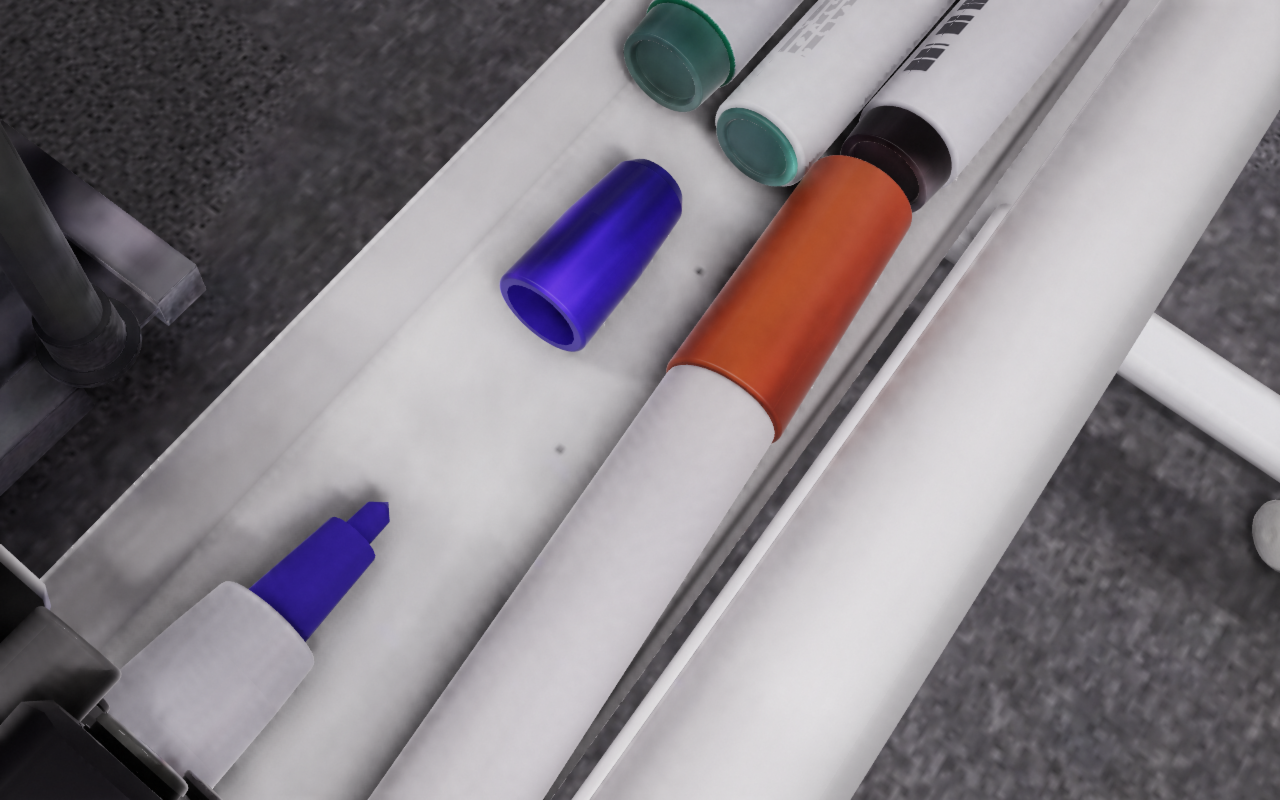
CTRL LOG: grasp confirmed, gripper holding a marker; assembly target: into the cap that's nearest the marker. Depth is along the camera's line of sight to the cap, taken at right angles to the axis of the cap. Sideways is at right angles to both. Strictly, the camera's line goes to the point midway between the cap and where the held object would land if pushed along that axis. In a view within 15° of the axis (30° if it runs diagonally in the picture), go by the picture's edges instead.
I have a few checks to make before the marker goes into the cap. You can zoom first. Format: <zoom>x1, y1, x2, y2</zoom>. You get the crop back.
<zoom>150, 200, 750, 800</zoom>
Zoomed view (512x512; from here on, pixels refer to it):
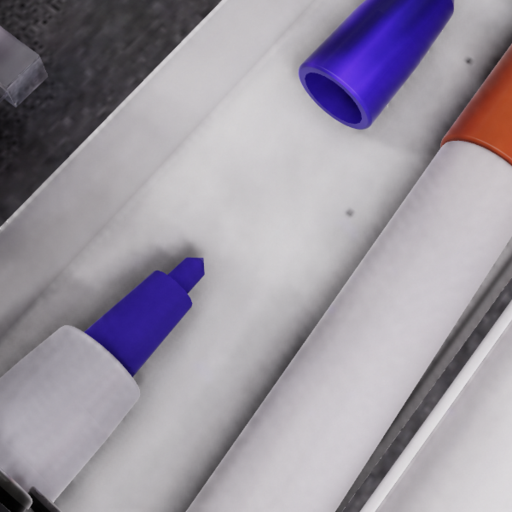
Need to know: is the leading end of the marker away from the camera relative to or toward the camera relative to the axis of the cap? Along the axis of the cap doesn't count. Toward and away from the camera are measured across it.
away
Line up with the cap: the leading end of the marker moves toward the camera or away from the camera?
toward
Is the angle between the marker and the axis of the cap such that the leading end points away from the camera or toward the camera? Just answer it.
away
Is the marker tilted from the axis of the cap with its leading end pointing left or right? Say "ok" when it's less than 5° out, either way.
ok
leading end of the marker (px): (203,257)
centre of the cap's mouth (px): (333,98)
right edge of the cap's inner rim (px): (360,122)
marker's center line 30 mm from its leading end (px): (62,401)
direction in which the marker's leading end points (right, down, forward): [0.58, -0.65, 0.50]
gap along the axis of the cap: 33.2 mm
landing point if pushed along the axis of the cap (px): (332,110)
